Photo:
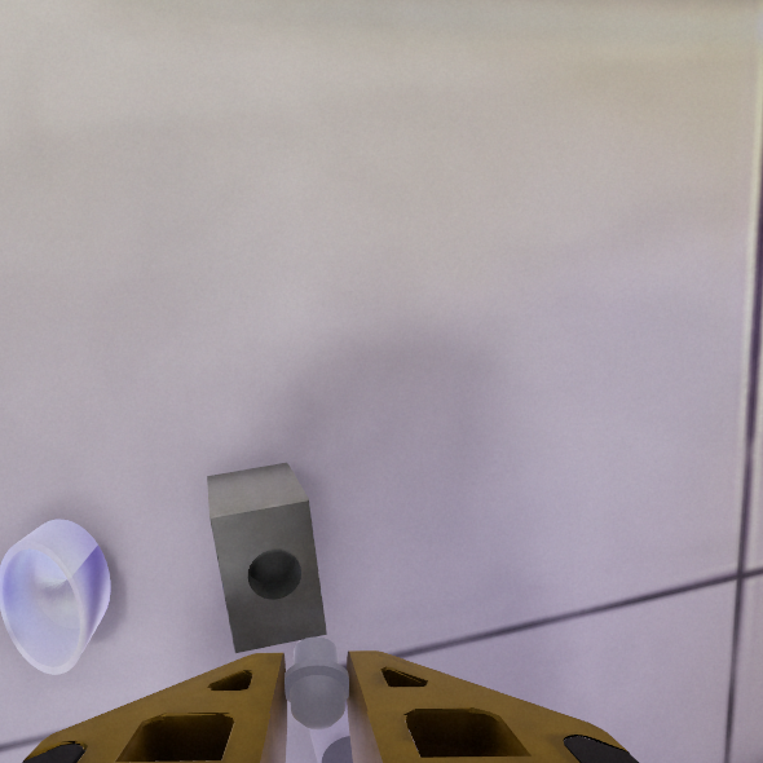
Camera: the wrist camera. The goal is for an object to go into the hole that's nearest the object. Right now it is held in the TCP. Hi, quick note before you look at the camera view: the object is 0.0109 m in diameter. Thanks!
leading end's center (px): (315, 652)
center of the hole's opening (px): (274, 574)
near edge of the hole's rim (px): (267, 551)
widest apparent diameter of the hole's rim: 54 px
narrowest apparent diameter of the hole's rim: 49 px
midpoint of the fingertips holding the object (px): (316, 679)
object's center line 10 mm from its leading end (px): (317, 704)
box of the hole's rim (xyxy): [247, 549, 301, 599]
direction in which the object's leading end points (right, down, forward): [0.01, -0.53, 0.85]
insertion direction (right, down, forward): [-0.15, -0.26, 0.96]
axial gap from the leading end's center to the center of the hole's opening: 30.7 mm
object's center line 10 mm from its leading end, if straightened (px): (328, 688)
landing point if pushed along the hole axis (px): (288, 573)
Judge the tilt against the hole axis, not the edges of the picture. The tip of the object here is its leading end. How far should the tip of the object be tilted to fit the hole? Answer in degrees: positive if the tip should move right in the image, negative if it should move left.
-13°
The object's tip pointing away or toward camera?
toward
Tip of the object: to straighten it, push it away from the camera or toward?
Away
